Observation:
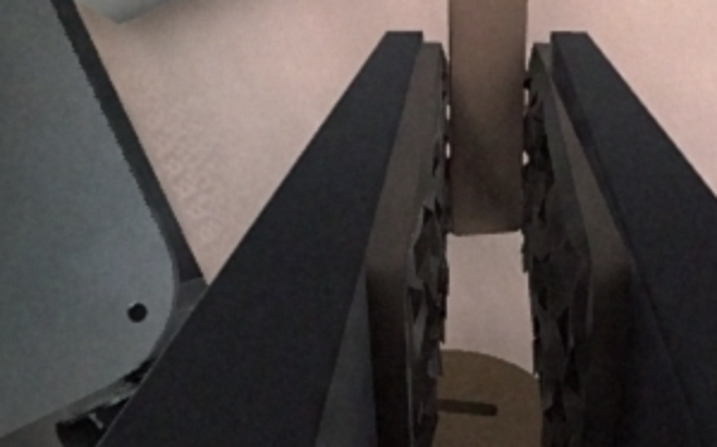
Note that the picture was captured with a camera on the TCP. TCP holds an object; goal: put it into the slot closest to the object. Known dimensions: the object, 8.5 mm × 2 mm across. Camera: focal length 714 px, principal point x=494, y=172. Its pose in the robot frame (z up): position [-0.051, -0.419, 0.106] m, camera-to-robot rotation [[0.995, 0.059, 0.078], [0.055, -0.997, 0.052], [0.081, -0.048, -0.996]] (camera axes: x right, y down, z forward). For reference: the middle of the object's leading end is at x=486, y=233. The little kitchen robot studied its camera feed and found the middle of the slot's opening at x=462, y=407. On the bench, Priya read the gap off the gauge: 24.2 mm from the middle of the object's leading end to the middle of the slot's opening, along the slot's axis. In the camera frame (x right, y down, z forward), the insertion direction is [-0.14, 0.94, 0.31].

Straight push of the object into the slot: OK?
Not yet. Swing the object's rear end 7° right and 2° to the far side, pivoting on its leading end. Turn it 8° clockwise, as seen from its rear end. Then guide it straight in.

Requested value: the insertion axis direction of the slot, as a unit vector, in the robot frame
[-0.06, -0.93, -0.37]

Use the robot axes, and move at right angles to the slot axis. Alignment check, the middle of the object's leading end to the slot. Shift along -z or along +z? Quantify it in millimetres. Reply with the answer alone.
+z, 0.4 mm

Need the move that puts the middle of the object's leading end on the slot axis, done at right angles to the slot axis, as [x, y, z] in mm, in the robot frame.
[0.2, -0.2, 0.4]
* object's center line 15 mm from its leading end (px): x=487, y=111
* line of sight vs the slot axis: 53°
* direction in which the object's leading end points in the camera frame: [-0.01, 0.94, 0.35]
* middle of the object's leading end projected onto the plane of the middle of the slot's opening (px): x=461, y=404
